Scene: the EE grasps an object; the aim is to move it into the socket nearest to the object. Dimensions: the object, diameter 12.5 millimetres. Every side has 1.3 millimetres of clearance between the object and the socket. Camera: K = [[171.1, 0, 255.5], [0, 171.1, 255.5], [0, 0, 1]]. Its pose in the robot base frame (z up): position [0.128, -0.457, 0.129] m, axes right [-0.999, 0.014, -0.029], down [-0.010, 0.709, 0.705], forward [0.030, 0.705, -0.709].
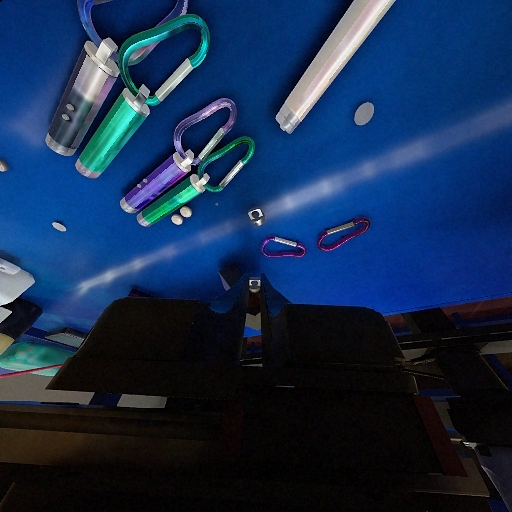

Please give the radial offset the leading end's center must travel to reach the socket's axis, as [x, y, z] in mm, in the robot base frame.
[1.6, 0.1, 7.3]
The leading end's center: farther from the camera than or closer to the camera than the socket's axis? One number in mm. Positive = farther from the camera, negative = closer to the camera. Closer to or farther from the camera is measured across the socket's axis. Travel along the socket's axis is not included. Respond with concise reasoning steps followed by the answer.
Leading end at (254, 288), socket at (253, 298)
Gap along the axis ≈ 5.2 mm
Pushed straight in, it lands at (255, 291)
Its miss has a component of 6.4 px farther from the camera
Scale that way ≈ 0.92 px/mm
Offset = 6.4 / 0.92 = 7.0 mm
Final answer: 7.0
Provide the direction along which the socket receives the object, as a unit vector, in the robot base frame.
[-0.06, 1.00, 0.00]
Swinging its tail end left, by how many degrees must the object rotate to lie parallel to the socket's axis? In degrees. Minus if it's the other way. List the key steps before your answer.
Leading end at (254, 288)
10 mm back along its center line: (254, 281)
If it were straight, that would be at (253, 282)
The difference has a component of 1.1 px right
At about 1.13 px/mm, that's 1.1 / 1.13 = 1.0 mm
Its tail end leans asin(1.0 / 10) = 6° that way, so its leading end points left
Final answer: 6
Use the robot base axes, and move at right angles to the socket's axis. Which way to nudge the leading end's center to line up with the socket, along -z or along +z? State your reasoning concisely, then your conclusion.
Move right ≈ -2.8 mm, along [-0.98, -0.06, -0.17]
Move farther from the camera ≈ -6.9 mm, along [0.17, 0.01, -0.99]
z: -2.8 × -0.17 + -6.9 × -0.99 = 7.3 mm
Final answer: +z
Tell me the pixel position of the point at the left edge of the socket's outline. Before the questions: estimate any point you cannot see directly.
(244, 299)
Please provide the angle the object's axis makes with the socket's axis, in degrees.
8
